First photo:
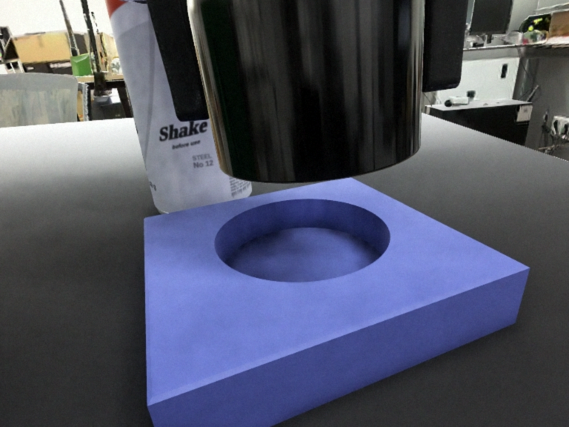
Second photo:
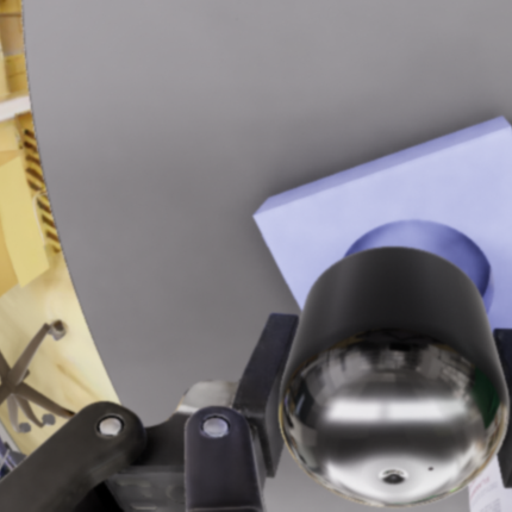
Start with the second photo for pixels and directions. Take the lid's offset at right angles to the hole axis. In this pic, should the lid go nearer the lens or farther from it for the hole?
Farther

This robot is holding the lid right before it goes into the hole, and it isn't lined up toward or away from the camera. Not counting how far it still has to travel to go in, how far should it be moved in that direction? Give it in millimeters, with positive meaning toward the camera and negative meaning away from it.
-4.3 mm

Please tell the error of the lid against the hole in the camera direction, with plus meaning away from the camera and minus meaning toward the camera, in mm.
-4.3 mm

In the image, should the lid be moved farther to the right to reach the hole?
Yes

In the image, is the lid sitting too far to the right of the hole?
No

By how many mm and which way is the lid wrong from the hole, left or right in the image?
5.5 mm left

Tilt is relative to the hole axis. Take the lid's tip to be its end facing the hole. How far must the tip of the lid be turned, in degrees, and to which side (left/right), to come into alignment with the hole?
3 degrees, right

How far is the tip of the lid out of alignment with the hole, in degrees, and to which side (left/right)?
3 degrees, left

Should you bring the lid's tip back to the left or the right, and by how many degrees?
The right, 3°
